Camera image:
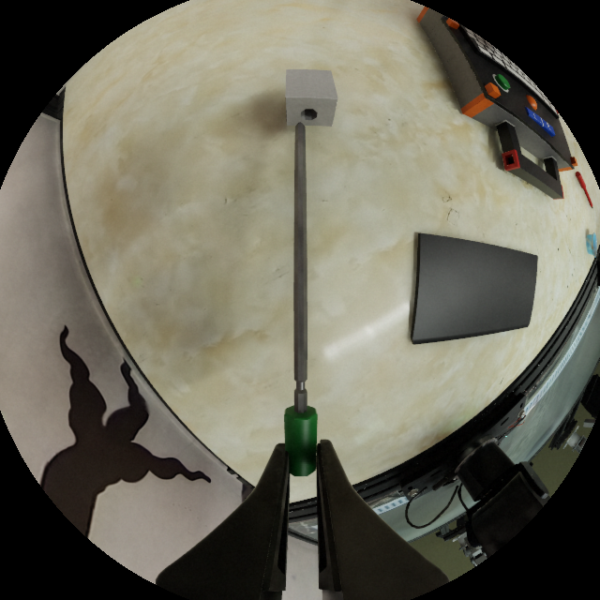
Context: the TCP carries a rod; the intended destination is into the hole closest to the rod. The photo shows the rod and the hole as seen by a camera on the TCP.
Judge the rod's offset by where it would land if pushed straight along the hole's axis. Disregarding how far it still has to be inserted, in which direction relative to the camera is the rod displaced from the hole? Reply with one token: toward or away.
away
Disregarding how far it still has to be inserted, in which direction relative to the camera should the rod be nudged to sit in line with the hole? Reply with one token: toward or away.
toward
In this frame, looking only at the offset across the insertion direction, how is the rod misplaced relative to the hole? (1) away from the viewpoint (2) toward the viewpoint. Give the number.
1
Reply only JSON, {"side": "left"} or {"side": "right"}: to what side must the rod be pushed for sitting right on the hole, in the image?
{"side": "right"}
